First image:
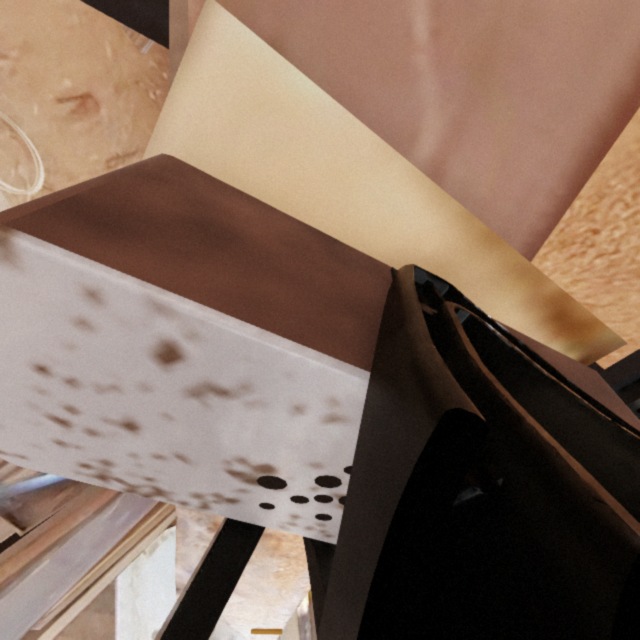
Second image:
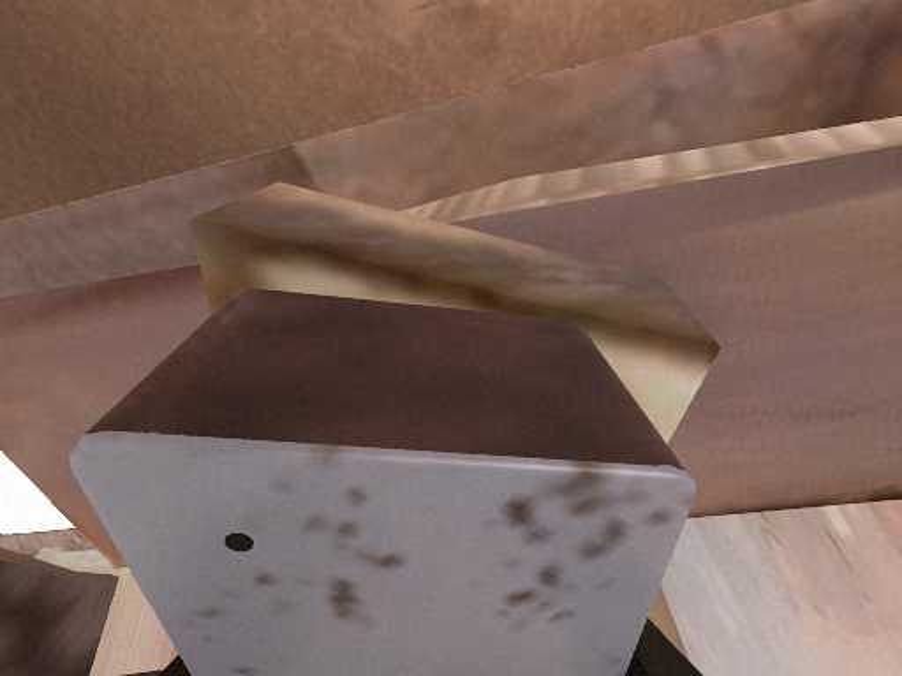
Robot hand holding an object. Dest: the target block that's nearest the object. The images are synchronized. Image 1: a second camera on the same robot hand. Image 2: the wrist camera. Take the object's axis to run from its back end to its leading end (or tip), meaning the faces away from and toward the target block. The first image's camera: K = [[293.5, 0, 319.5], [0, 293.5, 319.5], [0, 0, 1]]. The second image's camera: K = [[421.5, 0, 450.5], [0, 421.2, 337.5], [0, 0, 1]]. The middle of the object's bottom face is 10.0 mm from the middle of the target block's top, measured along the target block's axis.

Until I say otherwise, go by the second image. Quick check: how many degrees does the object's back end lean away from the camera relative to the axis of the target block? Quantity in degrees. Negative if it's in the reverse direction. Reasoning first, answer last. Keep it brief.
Leading end at (423, 540)
20 mm back along its center line: (422, 631)
If it were straight, that would be at (410, 634)
The difference has a component of 3.5 px towards the camera
At about 2.45 px/mm, that's 3.5 / 2.45 = 1.4 mm
Its back end leans asin(1.4 / 20) = 4° that way, so its leading end points away from the camera
=> -4
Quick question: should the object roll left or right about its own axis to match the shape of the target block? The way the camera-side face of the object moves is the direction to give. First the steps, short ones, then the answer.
Across its leading end, its midline runs from (292, 545) to (550, 535)
Matched to the target block, that would run from (290, 535) to (548, 545)
So it's rolled about 7° left
=> Right
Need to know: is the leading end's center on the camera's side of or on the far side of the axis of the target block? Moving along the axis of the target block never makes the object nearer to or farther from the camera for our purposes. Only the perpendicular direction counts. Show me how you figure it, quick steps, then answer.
The second image: leading end at (423, 540), target block at (428, 515)
The first image: leading end at (349, 358), target block at (337, 333)
Let g be the gap along the axis, d the offset away from the second image's camera, and s the offset to the right in the second image
s ≈ -0.4 mm
In the second image it looks 5.6 mm out along the axis: 0.82 g + 0.58 d = 5.6
In the first image it looks 7.3 mm out along the axis: 0.55 g - 0.47 d + 0.69 s = 7.3
Solving: g = 10.0 mm, d = -4.4 mm
=> Camera's side
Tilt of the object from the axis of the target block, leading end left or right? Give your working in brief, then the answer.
Leading end at (423, 540)
20 mm back along its center line: (422, 631)
If it were straight, that would be at (410, 634)
The difference has a component of 11.9 px right
At about 5.08 px/mm, that's 11.9 / 5.08 = 2.3 mm
Its back end leans asin(2.3 / 20) = 7° that way, so its leading end points left
=> Left
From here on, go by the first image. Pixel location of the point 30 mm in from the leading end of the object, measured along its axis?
(350, 462)
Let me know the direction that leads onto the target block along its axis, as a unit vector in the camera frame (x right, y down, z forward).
[0.07, -0.51, 0.86]
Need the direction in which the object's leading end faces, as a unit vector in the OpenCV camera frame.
[0.07, -0.62, 0.78]
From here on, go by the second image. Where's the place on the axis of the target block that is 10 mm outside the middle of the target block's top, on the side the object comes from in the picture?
(423, 551)
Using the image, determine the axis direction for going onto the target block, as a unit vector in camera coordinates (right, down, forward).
[0.08, -0.52, 0.85]
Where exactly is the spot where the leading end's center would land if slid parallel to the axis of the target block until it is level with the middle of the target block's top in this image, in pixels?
(428, 504)
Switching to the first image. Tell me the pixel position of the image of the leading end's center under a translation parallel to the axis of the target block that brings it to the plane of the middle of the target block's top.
(349, 339)
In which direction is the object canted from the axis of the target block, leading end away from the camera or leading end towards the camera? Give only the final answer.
Towards
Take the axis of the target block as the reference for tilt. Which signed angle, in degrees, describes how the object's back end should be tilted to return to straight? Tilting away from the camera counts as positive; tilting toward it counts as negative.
-8°
